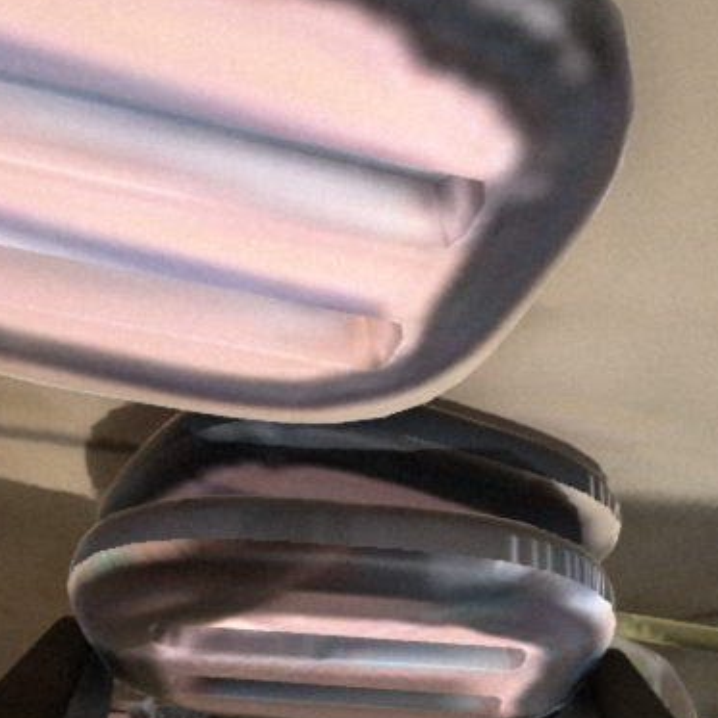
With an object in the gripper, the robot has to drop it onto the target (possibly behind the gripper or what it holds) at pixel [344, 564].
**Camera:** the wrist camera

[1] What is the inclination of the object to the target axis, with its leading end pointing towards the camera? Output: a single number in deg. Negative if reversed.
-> -2
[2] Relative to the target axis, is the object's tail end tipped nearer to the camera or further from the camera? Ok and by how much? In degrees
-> 2° nearer
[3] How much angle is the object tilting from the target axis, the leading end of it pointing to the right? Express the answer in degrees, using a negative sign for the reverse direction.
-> 1
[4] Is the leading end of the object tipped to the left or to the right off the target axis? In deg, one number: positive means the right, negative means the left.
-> 1
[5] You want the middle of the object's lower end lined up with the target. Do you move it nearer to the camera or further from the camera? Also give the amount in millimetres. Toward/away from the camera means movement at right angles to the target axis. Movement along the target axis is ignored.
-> 4 mm further
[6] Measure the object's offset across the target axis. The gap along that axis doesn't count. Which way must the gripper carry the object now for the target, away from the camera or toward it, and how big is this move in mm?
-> Away from the camera, 4 mm.
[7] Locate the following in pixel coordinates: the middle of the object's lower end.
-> [342, 598]
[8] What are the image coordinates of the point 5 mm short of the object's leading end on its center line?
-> [338, 652]
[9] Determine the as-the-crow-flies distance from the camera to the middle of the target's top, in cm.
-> 10.6 cm
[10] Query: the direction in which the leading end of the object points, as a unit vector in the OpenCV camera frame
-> [0.07, -0.86, 0.50]
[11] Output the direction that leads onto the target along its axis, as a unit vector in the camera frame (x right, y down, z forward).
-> [0.06, -0.88, 0.48]
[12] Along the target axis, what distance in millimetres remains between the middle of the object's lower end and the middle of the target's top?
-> 5 mm
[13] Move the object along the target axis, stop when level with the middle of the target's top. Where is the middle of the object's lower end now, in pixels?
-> [345, 546]
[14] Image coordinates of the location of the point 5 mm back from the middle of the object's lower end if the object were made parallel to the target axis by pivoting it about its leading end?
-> [338, 652]
